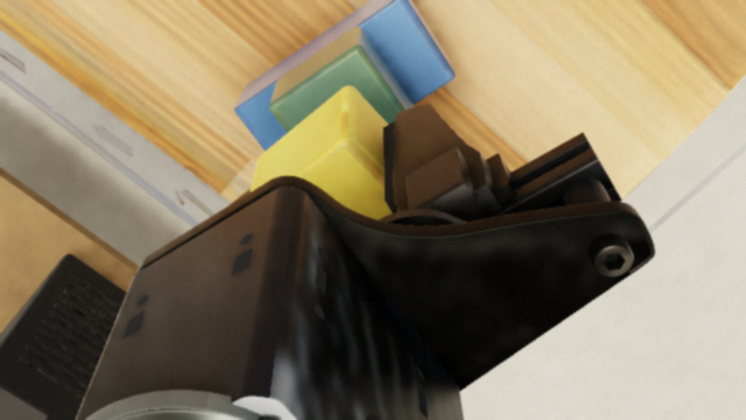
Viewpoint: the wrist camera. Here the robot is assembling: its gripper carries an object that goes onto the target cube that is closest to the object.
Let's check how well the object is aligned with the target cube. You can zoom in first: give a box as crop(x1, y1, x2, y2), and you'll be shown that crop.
crop(240, 0, 560, 320)
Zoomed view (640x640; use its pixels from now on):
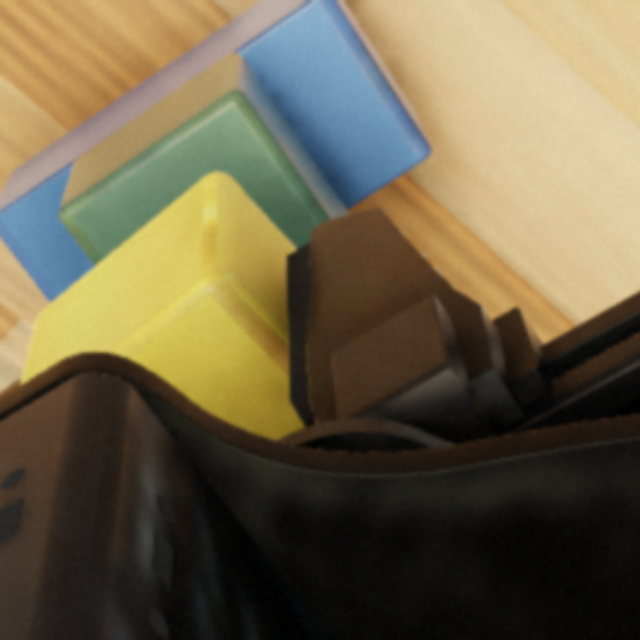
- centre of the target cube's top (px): [212, 246]
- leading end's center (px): [210, 331]
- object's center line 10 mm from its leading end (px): [209, 372]
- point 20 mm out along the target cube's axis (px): [212, 293]
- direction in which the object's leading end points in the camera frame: [-0.02, -0.50, 0.87]
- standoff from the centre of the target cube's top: 27 mm
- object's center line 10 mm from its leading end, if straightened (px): [209, 361]
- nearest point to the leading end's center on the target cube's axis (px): [211, 312]
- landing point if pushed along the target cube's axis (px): [211, 263]
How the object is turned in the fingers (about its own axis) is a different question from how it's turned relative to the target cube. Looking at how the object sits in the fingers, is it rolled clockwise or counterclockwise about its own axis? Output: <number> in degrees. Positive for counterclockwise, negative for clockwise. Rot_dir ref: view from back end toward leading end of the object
+7
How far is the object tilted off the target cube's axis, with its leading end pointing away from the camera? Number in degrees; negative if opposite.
-8
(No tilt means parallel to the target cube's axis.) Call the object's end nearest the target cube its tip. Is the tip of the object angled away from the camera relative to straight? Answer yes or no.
no
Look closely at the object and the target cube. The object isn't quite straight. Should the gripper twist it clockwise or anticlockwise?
clockwise
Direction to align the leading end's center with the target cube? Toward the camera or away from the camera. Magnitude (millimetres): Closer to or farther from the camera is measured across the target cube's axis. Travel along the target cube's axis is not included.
2 mm toward
